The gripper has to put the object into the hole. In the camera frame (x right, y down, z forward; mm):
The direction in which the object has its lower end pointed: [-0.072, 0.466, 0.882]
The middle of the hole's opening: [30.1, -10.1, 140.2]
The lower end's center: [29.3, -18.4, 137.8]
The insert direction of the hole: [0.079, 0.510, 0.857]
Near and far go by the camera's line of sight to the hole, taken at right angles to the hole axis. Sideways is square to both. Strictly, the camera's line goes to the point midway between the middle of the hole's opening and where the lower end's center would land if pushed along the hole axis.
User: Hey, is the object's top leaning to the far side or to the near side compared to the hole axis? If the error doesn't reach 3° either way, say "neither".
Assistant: neither

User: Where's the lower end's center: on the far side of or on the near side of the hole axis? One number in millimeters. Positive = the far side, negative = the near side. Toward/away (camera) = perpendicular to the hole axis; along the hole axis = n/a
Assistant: 5.7

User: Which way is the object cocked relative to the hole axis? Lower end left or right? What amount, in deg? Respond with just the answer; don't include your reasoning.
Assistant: 9° left

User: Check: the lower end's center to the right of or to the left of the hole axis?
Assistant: Left
